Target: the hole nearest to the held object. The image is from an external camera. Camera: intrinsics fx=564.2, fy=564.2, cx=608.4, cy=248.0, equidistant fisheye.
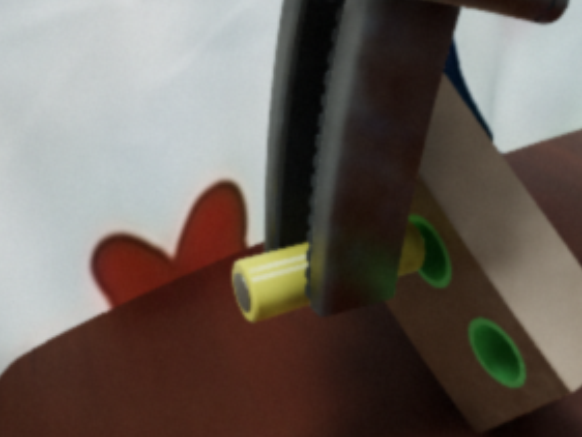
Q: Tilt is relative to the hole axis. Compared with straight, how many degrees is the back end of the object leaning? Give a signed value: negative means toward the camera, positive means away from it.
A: -9°
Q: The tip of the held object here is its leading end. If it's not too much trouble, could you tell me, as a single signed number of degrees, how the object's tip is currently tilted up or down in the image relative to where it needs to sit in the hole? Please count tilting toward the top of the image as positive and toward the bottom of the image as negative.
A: -9°
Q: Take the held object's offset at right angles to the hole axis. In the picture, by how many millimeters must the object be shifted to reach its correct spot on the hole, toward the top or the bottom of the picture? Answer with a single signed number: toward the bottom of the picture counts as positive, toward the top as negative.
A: +3 mm
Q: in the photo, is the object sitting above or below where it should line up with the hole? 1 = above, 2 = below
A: 1
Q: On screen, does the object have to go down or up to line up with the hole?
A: Down
